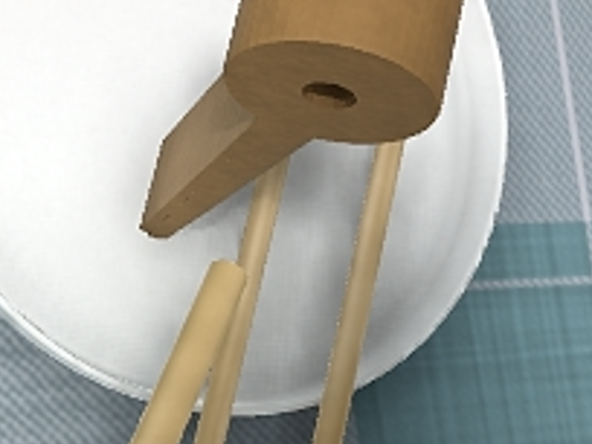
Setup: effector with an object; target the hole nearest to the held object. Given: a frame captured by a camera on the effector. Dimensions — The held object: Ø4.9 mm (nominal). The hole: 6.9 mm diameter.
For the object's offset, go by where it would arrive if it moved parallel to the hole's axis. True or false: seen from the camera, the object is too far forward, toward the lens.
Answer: True
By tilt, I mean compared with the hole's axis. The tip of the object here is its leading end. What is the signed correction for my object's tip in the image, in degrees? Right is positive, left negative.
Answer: -8°
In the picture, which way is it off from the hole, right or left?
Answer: left
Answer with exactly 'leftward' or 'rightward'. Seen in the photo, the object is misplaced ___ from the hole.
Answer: leftward
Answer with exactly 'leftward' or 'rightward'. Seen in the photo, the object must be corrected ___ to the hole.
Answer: rightward
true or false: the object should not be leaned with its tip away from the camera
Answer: true
